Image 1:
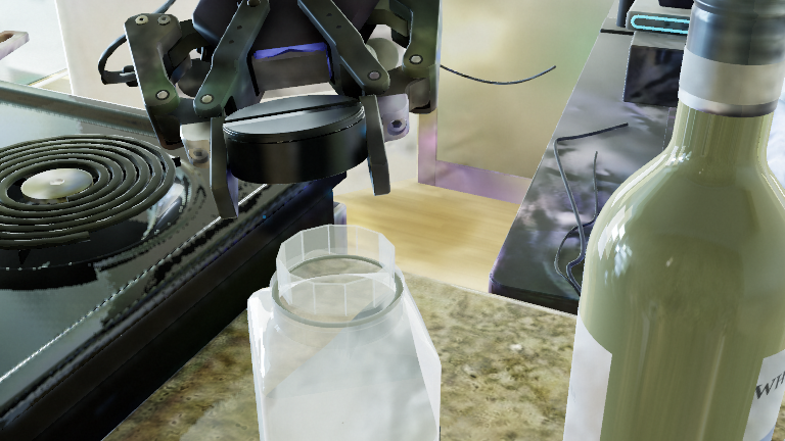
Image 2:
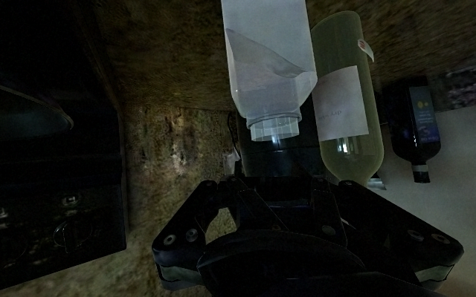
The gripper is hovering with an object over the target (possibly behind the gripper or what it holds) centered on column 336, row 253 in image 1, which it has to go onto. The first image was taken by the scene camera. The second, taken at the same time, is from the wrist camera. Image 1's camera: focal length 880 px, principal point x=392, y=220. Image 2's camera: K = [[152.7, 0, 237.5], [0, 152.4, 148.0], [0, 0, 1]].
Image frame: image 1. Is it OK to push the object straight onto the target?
Not yet. Swing the object's rear end 5° right and 7° to the near side, pivoting on its leading end. Move the object 12.5 mm right and 7.8 mm to the near side. Then slide it straight on.
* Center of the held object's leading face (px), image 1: x=300, y=160
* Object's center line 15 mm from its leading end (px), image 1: x=294, y=123
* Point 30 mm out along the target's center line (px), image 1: x=333, y=188
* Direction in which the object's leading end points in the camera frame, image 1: [0.11, 0.92, 0.38]
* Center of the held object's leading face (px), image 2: x=269, y=176
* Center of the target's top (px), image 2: x=275, y=137
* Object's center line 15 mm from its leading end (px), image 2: x=270, y=192
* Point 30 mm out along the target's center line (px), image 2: x=278, y=166
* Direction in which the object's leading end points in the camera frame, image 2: [-0.01, -0.98, 0.20]
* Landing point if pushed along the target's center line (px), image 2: x=264, y=137
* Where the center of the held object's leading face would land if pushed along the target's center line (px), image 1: x=305, y=244
